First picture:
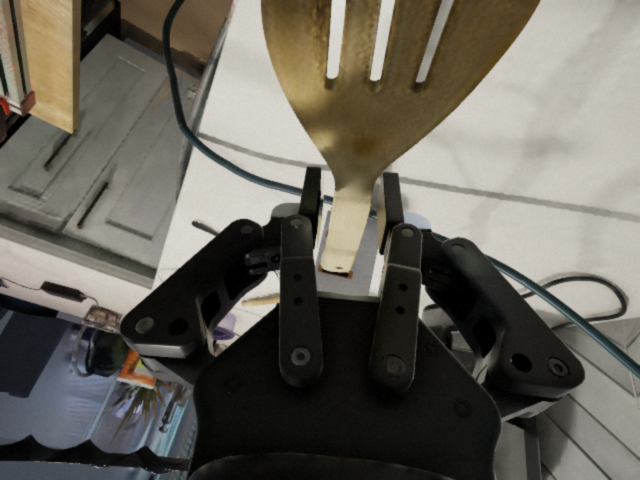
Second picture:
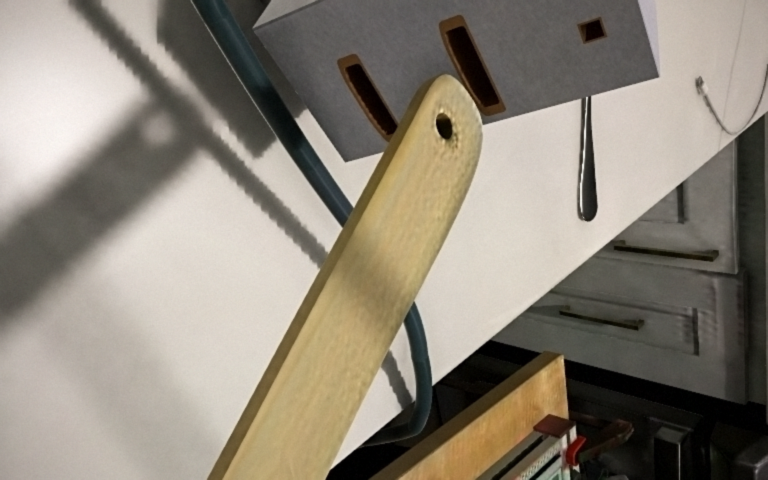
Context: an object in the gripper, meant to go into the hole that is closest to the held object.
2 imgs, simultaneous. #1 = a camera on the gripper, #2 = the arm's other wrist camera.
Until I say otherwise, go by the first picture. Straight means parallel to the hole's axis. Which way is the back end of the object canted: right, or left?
It's canted right.

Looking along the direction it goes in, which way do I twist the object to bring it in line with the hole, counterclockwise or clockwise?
Twist it 7° clockwise.

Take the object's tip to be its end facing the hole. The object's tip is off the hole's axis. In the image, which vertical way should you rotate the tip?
Up

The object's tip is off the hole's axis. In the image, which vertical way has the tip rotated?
Down

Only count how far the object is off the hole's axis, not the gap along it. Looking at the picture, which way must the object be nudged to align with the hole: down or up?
Down

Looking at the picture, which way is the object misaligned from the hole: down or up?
Up

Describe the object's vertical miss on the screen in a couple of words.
Too far up
